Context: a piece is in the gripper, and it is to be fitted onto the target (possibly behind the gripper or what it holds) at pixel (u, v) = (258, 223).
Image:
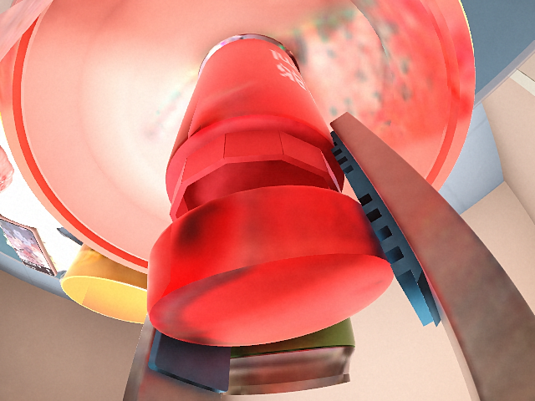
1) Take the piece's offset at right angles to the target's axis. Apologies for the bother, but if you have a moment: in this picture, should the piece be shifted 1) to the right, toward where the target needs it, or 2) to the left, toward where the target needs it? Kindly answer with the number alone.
2
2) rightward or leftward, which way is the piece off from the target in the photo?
rightward
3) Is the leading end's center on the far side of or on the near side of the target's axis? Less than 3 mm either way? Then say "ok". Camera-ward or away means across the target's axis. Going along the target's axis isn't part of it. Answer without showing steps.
ok
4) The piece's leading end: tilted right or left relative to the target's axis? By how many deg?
left, 6 degrees
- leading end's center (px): (265, 266)
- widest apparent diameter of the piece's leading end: 227 px
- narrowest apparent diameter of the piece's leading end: 119 px
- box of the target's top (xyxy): [171, 154, 342, 264]
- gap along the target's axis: 11.6 mm
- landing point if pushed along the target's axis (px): (262, 222)
